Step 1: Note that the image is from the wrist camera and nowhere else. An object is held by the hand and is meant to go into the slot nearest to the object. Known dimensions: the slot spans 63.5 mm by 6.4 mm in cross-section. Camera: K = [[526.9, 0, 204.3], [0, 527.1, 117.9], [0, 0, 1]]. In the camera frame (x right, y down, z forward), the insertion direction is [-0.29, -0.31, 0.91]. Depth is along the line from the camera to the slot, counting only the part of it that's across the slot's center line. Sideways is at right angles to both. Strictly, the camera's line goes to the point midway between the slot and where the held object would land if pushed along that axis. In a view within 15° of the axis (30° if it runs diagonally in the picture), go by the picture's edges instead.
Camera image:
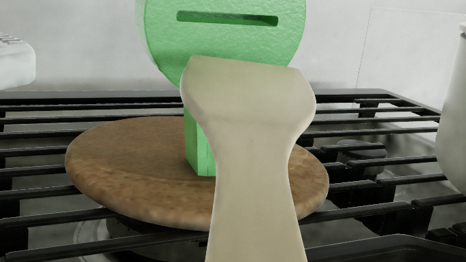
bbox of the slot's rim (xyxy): [175, 10, 278, 26]
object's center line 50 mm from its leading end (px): [247, 90]
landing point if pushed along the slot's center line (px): [226, 51]
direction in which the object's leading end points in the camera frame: [0.06, -0.35, 0.94]
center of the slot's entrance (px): [228, 18]
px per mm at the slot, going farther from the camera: 1.6
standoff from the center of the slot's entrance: 32.5 mm
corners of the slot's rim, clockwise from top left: [176, 10], [278, 16], [277, 26], [175, 21]

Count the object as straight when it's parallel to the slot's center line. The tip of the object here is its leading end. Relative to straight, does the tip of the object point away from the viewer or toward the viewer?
away

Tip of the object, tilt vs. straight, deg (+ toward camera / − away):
-17°

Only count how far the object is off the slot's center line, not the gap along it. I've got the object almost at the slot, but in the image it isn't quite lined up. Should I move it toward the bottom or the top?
top

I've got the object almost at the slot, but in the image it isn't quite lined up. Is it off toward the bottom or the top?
bottom
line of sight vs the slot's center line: 21°

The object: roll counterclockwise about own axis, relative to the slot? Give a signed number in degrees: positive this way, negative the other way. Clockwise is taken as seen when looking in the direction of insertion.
-1
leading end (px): [245, 63]

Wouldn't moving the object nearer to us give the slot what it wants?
Yes

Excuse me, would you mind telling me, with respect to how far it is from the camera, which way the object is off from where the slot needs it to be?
Too far from the camera
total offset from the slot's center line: 19.5 mm
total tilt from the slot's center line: 20°
